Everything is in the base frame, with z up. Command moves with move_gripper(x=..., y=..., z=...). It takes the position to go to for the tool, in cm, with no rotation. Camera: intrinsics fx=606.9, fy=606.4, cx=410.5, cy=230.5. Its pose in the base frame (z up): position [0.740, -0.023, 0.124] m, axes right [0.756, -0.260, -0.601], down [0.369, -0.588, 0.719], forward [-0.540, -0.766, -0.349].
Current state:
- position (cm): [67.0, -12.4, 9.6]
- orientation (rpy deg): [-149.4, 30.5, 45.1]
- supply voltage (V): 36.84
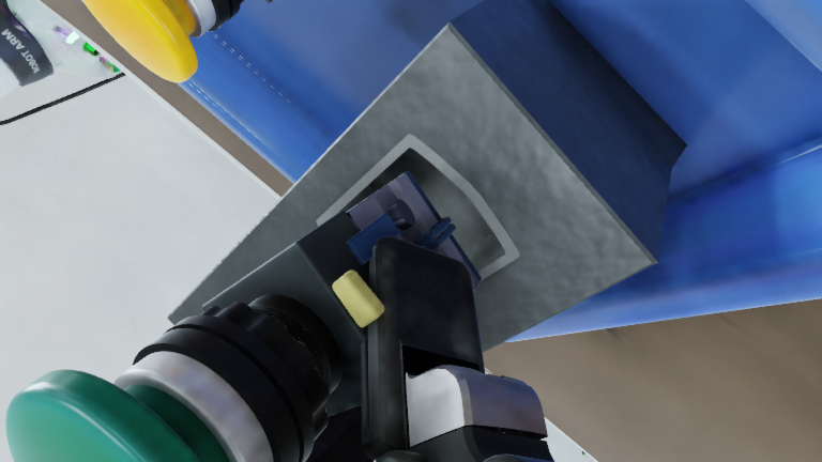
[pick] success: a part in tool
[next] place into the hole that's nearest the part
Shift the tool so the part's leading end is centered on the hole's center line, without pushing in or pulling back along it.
move_gripper(x=66.8, y=-12.8, z=9.9)
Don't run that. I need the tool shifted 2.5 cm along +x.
move_gripper(x=69.5, y=-12.4, z=9.6)
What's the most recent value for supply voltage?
36.84 V
